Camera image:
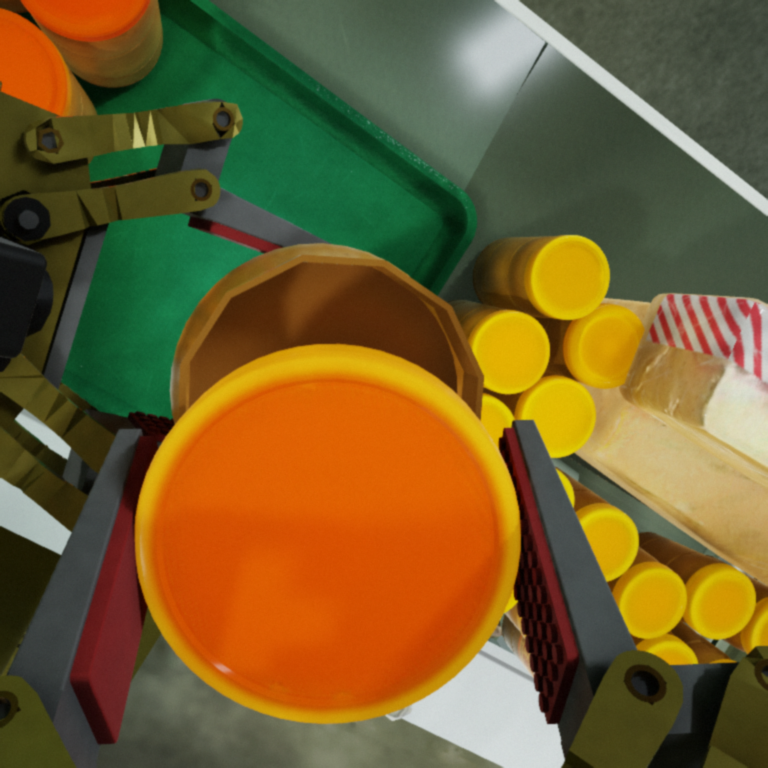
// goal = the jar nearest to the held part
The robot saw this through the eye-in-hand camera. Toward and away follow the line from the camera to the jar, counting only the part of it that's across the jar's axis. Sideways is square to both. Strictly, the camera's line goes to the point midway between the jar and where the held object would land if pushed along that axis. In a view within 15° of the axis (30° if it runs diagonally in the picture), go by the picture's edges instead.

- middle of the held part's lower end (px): (331, 522)
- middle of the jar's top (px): (336, 410)
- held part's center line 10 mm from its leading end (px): (330, 539)
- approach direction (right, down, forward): [-0.20, -0.16, 0.97]
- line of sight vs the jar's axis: 14 degrees
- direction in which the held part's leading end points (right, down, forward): [-0.04, -0.14, 0.99]
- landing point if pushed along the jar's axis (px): (326, 509)

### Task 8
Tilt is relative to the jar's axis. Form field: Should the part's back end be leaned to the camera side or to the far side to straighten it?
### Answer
The back end should be leaned 5° to the far side.

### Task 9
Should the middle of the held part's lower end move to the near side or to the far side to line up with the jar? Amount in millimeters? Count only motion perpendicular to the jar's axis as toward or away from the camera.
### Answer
19 mm to the near side

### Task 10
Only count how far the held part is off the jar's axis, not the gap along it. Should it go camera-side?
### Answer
Yes.

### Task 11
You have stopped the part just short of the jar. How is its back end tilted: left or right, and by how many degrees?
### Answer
Left, 8°

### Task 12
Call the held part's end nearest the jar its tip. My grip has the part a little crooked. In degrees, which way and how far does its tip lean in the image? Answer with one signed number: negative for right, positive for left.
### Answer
-8°
